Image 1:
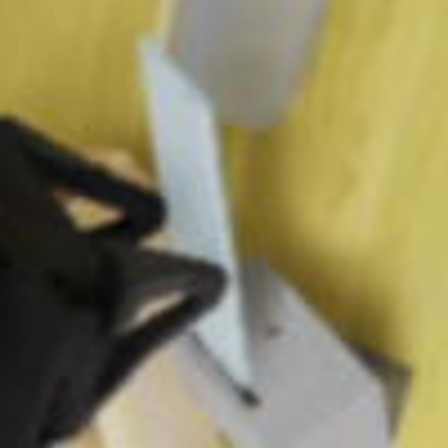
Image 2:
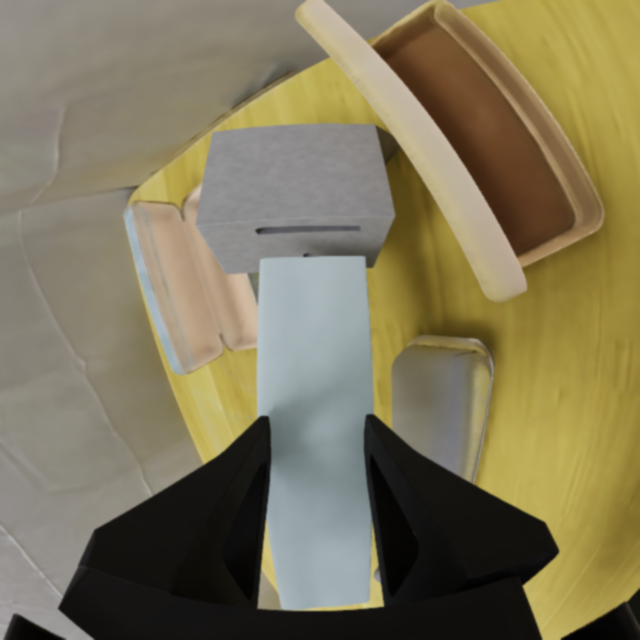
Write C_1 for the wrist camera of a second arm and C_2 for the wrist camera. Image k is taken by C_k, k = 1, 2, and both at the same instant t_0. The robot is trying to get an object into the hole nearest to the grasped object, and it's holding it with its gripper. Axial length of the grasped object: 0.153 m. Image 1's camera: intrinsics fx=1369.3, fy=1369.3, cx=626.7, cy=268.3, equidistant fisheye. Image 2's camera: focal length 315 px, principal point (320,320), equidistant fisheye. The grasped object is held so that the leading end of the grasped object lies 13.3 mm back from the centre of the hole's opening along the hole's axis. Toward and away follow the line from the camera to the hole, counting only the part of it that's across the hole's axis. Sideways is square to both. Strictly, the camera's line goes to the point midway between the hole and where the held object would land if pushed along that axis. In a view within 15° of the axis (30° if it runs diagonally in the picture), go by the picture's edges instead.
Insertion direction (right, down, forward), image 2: [-0.05, -0.97, 0.26]
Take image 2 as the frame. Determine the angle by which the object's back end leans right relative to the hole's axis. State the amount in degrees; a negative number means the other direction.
-1
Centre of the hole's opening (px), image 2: (308,228)
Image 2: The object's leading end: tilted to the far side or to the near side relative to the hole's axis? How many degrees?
5° to the near side
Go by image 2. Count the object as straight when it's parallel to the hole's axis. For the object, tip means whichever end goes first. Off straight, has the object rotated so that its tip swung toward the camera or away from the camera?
Toward the camera
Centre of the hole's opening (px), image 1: (223,368)
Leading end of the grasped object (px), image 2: (313,256)
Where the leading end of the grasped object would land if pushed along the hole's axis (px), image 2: (312,228)
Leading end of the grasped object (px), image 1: (214,349)
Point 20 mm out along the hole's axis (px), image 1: (213,343)
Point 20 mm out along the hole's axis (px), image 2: (310,272)
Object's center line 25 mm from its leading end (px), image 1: (208,312)
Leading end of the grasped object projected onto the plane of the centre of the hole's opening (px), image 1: (220,366)
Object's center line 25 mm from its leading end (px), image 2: (315,319)
